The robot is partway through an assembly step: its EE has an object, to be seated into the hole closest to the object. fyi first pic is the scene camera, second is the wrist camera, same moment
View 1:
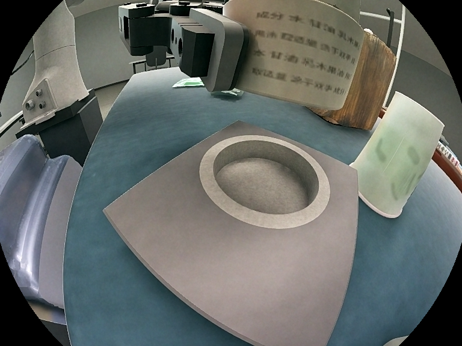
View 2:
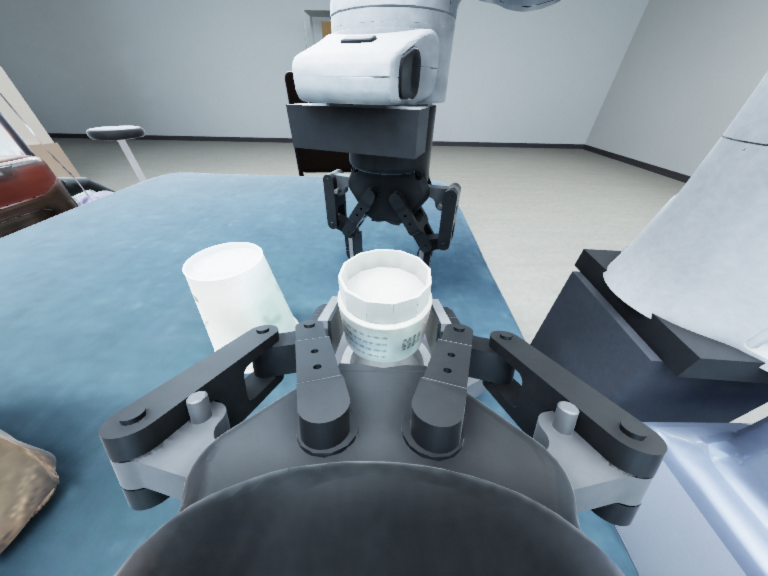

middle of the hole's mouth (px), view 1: [268, 168]
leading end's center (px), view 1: [283, 88]
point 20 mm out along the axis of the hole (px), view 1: [277, 132]
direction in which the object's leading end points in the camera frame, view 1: [-0.07, 0.75, 0.66]
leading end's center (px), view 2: [384, 330]
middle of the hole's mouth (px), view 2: [386, 361]
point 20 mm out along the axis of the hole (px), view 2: [387, 343]
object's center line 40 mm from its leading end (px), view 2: [385, 279]
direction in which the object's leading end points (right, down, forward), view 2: [-0.01, 0.78, 0.63]
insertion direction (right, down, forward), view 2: [-0.01, 0.78, 0.62]
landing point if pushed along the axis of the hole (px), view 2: [383, 366]
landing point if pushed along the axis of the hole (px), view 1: [267, 162]

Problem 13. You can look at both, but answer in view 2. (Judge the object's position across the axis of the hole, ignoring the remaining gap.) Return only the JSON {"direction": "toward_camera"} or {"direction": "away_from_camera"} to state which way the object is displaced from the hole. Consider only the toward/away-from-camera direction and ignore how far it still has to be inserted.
{"direction": "toward_camera"}

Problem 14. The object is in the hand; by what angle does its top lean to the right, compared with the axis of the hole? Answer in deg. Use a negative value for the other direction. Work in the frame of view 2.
0
